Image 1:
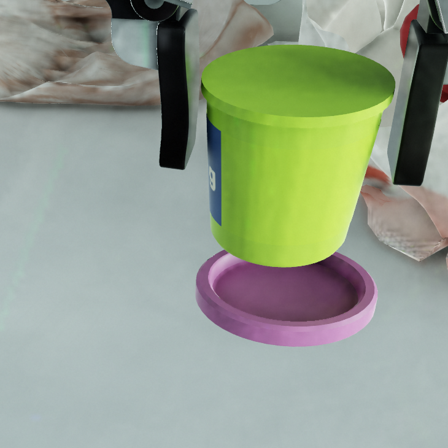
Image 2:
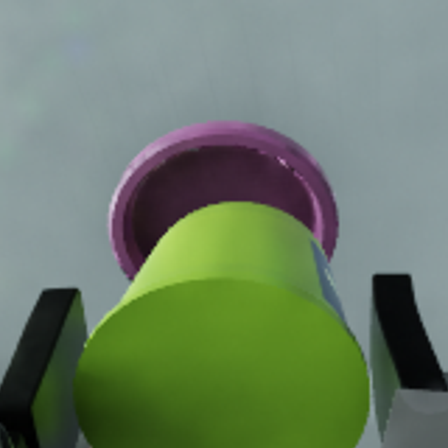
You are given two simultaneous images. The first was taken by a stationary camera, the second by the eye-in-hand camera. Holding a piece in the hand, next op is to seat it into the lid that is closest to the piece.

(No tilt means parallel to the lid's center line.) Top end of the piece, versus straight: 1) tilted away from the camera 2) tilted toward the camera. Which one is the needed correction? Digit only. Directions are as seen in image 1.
1
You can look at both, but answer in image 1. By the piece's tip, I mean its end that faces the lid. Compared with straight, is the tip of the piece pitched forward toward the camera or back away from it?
The tip is pitched back away from the camera.
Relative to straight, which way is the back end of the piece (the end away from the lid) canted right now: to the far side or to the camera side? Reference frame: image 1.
Camera side
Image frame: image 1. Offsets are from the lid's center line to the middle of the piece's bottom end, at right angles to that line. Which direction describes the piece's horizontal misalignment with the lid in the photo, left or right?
Left
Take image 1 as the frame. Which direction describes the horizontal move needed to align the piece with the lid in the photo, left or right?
Right
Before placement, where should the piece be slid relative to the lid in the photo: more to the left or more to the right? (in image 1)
It should be slid more to the right.
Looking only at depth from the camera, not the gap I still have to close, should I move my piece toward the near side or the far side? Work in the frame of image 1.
Toward the near side.
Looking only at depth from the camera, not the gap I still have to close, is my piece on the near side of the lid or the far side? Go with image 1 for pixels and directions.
It's on the far side.
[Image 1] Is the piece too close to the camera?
No.
